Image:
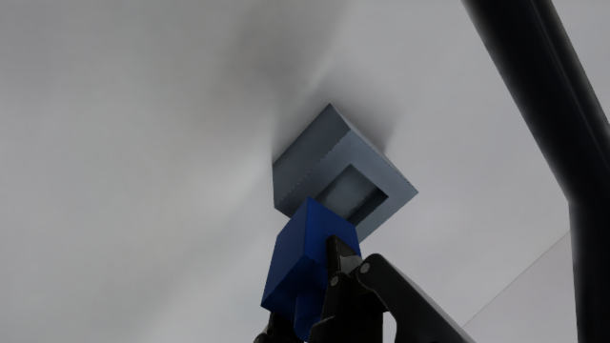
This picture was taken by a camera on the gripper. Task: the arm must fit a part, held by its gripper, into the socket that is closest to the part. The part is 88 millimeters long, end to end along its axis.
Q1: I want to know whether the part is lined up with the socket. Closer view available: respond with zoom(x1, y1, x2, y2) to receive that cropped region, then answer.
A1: zoom(170, 83, 430, 343)
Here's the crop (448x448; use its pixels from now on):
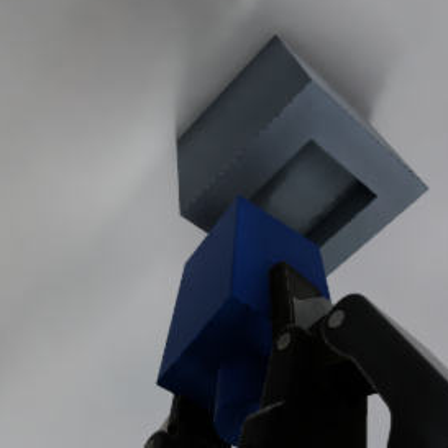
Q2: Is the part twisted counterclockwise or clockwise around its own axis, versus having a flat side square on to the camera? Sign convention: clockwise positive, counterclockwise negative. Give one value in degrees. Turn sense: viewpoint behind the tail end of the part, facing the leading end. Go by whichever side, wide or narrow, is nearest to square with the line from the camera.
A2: 34.3
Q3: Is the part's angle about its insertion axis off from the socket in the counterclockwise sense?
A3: Yes.
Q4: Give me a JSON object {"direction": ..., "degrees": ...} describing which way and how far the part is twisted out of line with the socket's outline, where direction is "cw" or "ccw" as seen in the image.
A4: {"direction": "ccw", "degrees": 7.9}
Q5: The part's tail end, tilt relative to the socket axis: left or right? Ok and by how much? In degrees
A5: 7.2° left
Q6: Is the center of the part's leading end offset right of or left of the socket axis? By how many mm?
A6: 33.8 mm left
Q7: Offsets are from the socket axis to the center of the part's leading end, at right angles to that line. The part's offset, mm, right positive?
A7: -33.8 mm
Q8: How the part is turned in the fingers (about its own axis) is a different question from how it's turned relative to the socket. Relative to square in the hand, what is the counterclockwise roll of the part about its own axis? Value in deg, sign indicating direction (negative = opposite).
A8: 7.7
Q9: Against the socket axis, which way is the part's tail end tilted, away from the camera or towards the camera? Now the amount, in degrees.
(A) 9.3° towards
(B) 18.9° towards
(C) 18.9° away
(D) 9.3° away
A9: A
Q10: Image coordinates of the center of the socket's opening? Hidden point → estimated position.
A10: x=308, y=203
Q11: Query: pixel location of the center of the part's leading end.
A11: x=251, y=255
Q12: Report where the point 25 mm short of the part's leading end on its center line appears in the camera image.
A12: x=250, y=289
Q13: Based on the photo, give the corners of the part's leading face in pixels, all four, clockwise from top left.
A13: x=238, y=194, x=319, y=246, x=262, y=310, x=184, y=264
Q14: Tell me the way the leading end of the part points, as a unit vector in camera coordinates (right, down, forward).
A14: [0.05, -0.36, 0.93]
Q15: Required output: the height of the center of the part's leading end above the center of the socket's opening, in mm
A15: 23.6
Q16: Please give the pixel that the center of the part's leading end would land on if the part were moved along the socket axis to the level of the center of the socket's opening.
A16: x=243, y=224
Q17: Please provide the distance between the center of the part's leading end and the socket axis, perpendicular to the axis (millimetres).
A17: 33.8
